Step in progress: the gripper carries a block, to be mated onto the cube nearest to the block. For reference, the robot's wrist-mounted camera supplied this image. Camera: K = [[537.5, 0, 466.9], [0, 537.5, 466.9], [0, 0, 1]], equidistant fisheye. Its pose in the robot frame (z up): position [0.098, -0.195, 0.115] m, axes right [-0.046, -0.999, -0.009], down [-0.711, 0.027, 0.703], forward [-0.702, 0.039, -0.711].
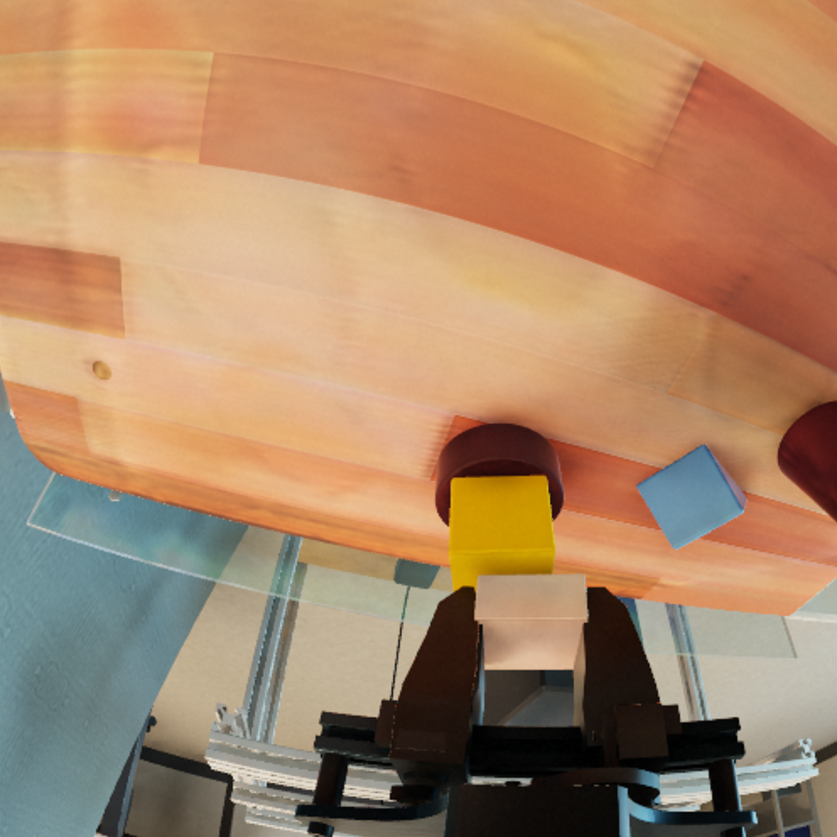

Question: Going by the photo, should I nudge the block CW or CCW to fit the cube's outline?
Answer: Nudge it 3° CW.
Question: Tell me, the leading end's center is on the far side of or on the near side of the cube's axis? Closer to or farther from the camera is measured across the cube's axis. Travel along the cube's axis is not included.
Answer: Far side
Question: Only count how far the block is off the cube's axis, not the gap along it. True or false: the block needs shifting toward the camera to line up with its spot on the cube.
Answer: True
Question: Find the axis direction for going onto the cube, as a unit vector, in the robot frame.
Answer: [0.00, 0.00, -1.00]
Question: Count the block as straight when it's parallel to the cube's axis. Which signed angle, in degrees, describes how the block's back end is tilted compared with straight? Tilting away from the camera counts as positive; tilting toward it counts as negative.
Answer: -3°
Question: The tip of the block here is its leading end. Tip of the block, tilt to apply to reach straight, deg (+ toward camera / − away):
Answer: 3°
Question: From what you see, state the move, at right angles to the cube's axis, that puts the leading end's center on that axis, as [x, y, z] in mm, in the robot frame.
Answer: [4.5, 8.1, 0.0]
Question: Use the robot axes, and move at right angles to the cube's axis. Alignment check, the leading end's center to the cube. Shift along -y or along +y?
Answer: +y
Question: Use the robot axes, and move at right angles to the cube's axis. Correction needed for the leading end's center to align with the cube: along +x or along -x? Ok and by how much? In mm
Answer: 4.5 mm +x
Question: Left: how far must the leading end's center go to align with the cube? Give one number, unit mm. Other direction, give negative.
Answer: 7.8
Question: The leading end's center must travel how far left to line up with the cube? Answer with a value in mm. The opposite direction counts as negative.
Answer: 7.8
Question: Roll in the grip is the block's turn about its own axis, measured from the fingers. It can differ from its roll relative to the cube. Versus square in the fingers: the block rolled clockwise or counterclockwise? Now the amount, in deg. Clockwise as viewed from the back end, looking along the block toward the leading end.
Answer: 2° counterclockwise
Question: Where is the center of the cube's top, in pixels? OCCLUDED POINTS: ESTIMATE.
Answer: [502, 582]
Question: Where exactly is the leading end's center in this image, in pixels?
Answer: [531, 603]
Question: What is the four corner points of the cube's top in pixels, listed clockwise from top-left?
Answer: [447, 553], [557, 550], [549, 605], [454, 608]
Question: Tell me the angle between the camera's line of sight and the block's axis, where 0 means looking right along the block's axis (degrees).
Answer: 56
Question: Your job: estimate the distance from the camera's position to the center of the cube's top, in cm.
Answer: 15.2 cm
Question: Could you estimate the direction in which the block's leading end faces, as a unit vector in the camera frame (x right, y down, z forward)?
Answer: [0.07, -0.67, 0.74]
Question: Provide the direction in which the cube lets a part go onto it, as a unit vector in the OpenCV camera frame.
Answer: [0.01, -0.70, 0.71]
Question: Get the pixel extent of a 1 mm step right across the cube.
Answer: 3.6
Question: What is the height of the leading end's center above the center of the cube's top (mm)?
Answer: 4.6
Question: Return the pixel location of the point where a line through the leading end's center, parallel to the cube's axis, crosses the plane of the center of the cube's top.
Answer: [530, 589]
